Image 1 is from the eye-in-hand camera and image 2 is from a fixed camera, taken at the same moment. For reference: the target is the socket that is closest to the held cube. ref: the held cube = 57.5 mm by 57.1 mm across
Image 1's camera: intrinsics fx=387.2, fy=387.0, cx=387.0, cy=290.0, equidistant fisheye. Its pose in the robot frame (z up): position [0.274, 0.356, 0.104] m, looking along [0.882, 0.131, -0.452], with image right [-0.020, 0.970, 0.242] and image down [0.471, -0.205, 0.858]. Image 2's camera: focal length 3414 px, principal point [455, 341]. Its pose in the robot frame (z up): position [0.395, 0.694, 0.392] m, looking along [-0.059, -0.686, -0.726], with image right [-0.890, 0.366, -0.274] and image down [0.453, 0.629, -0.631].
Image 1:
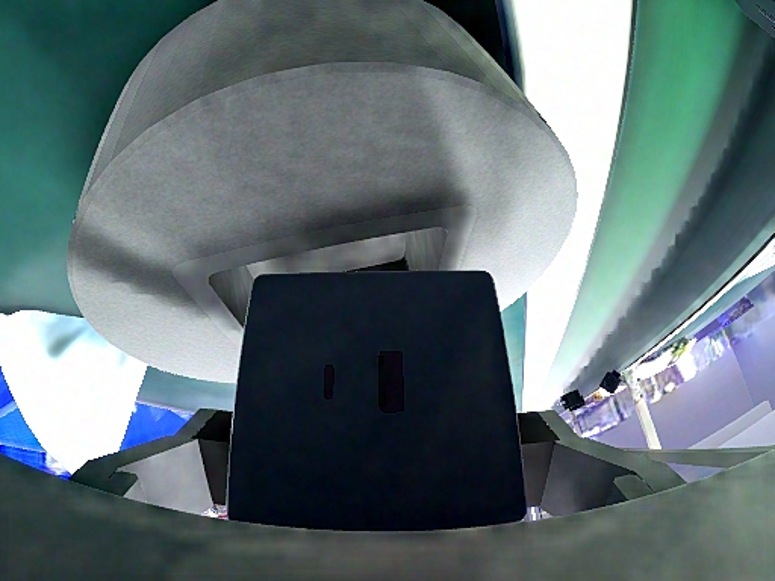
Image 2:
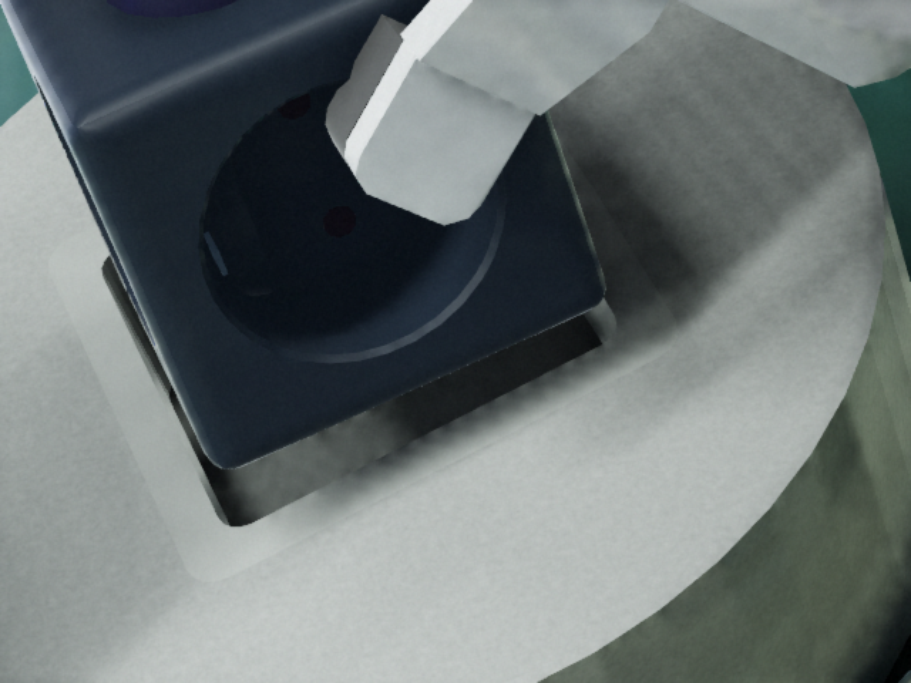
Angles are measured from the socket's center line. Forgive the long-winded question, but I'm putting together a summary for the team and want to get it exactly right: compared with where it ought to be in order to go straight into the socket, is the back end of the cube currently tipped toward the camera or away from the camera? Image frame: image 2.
Away

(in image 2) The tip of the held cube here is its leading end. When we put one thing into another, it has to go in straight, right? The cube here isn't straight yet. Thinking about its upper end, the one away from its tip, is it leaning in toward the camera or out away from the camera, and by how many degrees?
Out away from the camera, 12.7 degrees.

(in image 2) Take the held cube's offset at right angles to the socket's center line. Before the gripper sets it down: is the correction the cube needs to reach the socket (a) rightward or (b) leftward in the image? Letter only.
b

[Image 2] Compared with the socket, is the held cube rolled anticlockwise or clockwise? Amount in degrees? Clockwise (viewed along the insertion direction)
Clockwise, 0.1°

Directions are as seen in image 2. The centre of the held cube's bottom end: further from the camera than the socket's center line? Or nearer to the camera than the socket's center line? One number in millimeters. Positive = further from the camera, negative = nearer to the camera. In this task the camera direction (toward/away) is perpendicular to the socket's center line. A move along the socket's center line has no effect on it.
-9
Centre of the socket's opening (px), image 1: [337, 305]
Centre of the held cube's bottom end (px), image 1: [374, 320]
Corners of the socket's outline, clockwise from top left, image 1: [202, 274], [450, 223], [424, 323], [267, 357]
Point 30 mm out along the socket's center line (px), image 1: [359, 402]
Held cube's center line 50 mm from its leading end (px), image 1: [377, 499]
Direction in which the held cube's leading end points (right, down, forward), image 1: [-0.03, -0.85, 0.52]
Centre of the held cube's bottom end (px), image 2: [361, 299]
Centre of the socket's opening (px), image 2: [351, 294]
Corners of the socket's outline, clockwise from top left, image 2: [94, 260], [464, 74], [628, 331], [226, 536]
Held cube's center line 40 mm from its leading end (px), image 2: [267, 58]
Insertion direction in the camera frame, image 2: [0.27, 0.63, 0.73]
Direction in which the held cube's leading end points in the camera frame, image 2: [0.29, 0.78, 0.55]
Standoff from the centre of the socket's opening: 8 mm
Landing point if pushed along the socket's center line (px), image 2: [377, 334]
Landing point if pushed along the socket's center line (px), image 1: [368, 298]
